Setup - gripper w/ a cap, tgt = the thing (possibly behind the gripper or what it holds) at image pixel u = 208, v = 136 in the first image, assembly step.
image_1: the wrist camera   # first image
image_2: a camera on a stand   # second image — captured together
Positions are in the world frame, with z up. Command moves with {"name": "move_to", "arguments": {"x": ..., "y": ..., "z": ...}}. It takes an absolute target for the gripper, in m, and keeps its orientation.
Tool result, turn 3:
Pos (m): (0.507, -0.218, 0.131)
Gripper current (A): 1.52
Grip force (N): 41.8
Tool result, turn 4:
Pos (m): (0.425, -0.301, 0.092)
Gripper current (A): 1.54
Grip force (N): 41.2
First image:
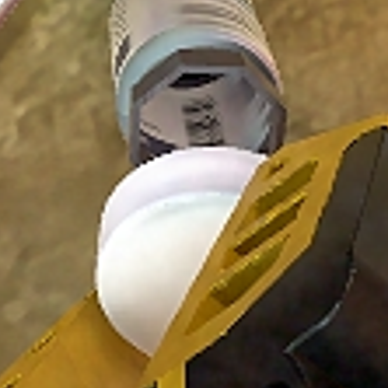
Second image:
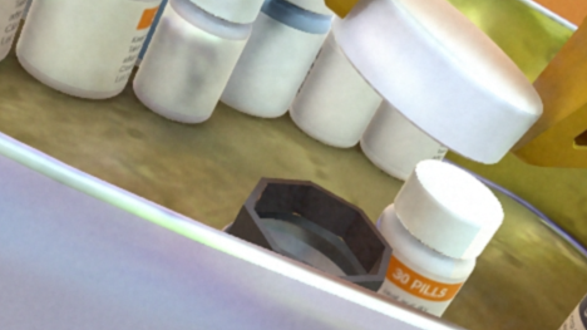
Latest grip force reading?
41.2 N
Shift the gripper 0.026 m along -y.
{"name": "move_to", "arguments": {"x": 0.425, "y": -0.327, "z": 0.092}}
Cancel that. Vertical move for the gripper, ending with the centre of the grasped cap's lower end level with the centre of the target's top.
{"name": "move_to", "arguments": {"x": 0.425, "y": -0.301, "z": 0.062}}
